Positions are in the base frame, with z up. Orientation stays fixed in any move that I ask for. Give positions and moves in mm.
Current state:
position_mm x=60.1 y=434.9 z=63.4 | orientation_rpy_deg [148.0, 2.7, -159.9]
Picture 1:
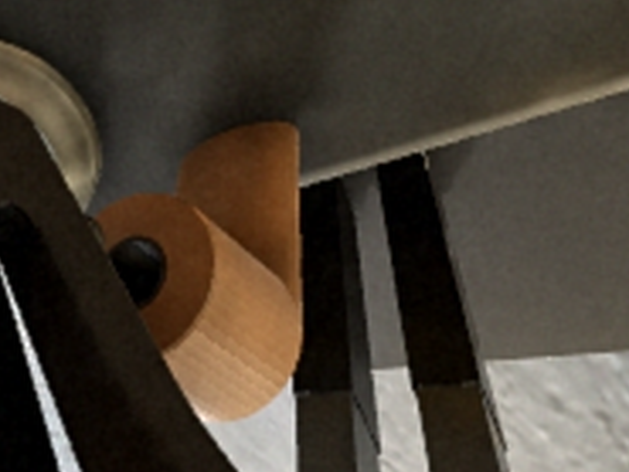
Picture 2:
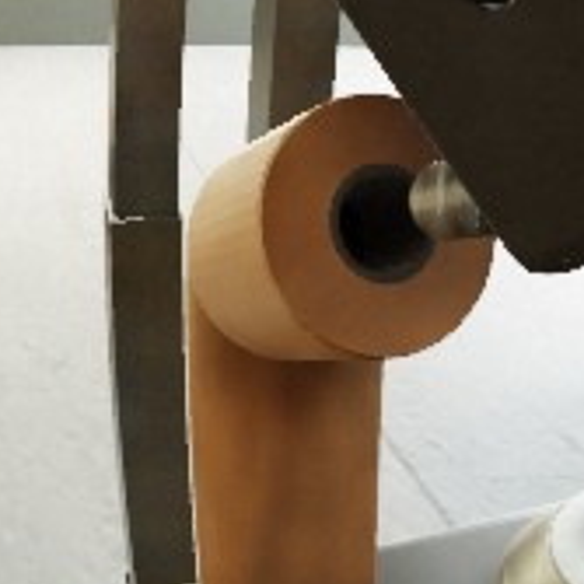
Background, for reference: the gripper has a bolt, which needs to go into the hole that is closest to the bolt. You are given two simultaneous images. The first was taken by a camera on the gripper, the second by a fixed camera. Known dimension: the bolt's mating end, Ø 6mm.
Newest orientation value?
[148.0, 2.7, -159.9]
